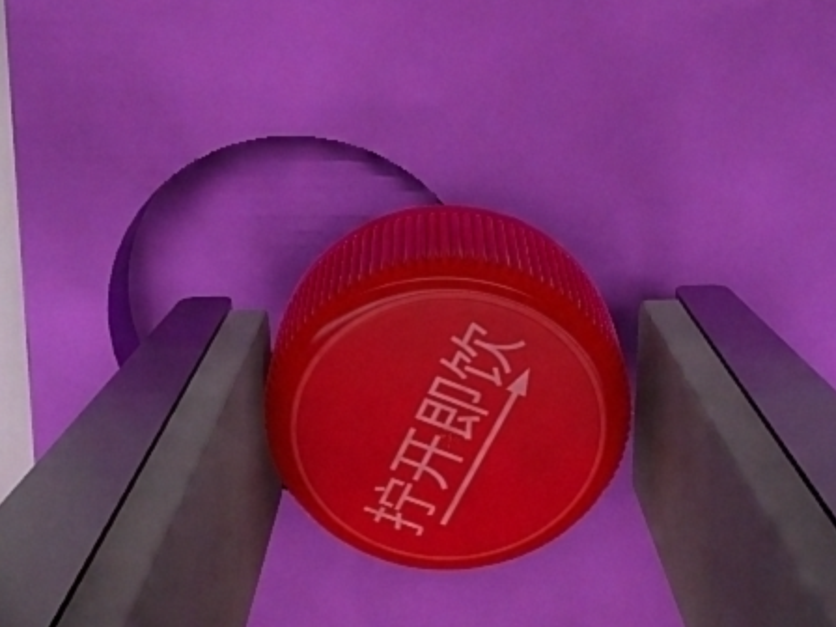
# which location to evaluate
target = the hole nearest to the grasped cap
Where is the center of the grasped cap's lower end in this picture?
(445, 359)
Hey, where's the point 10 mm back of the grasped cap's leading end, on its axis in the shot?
(447, 418)
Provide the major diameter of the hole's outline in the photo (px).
381 px
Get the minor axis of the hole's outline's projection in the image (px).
351 px
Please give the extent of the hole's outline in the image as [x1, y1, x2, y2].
[107, 135, 488, 490]
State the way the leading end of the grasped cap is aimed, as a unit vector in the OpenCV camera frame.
[-0.01, -0.44, 0.90]
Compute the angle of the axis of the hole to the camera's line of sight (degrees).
22°
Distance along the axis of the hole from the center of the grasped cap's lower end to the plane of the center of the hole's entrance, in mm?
5.1 mm
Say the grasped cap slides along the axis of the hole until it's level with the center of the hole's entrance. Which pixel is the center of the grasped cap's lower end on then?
(443, 337)
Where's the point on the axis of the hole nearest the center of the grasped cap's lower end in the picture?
(294, 344)
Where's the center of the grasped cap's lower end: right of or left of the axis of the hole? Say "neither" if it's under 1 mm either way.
right
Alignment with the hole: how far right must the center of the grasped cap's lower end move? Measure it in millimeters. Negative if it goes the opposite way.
-13.5
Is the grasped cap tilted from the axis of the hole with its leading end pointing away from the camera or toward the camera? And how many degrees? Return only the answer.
toward, 6°
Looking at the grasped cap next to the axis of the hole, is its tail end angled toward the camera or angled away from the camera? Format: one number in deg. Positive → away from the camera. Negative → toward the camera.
6
